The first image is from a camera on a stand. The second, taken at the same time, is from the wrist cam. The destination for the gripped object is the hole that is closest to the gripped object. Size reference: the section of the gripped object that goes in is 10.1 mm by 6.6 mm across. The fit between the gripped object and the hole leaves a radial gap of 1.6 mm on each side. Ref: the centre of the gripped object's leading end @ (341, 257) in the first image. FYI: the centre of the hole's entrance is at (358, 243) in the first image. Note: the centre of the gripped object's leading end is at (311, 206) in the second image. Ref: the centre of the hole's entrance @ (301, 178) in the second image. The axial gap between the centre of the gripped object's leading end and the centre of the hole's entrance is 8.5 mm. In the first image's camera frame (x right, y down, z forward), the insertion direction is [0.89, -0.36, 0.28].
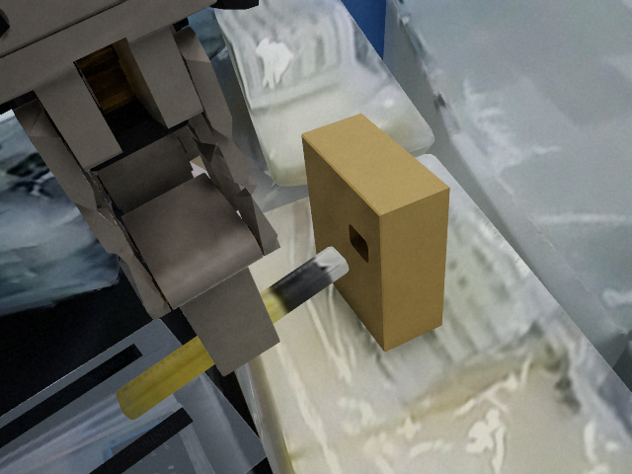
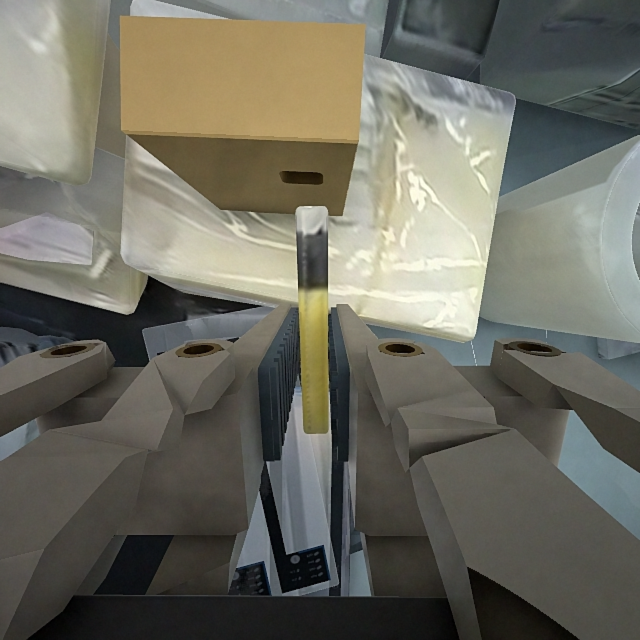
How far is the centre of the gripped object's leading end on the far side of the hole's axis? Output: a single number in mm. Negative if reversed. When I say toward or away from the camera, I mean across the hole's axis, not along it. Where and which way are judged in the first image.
-2.9

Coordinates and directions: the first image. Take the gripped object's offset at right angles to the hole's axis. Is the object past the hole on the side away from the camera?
No

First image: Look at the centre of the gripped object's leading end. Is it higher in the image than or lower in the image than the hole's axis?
lower

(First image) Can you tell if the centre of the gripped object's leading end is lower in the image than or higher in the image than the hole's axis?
lower

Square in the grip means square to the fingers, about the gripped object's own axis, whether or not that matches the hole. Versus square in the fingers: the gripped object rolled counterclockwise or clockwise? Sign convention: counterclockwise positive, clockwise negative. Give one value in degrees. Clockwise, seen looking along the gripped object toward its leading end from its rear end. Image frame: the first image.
-0.2

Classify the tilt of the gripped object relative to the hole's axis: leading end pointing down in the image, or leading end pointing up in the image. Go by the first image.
up

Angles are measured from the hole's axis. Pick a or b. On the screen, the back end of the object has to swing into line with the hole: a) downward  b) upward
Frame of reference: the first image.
b

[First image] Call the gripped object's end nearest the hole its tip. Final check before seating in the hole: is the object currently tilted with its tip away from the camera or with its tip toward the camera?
It is tilted with its tip 7.4° toward the camera.

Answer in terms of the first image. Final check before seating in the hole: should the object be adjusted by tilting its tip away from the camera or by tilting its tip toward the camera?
It should be adjusted by tilting its tip 7.4° away from the camera.
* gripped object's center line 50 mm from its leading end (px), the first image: (213, 345)
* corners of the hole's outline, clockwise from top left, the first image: (348, 221), (367, 243), (369, 265), (350, 243)
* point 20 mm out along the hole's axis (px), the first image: (305, 265)
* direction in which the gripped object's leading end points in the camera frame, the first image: [0.82, -0.55, 0.16]
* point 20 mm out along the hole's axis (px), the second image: (299, 244)
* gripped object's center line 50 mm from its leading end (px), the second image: (314, 354)
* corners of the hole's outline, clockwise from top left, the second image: (277, 170), (323, 172), (323, 185), (282, 183)
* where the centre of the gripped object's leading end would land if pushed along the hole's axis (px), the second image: (313, 177)
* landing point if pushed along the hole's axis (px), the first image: (363, 247)

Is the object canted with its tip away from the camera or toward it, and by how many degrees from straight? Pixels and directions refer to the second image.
Tip toward the camera, 13.3°

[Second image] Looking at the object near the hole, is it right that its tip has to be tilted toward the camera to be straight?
No

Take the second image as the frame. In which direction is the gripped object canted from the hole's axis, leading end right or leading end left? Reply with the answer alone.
left

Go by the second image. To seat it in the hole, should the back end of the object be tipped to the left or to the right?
left
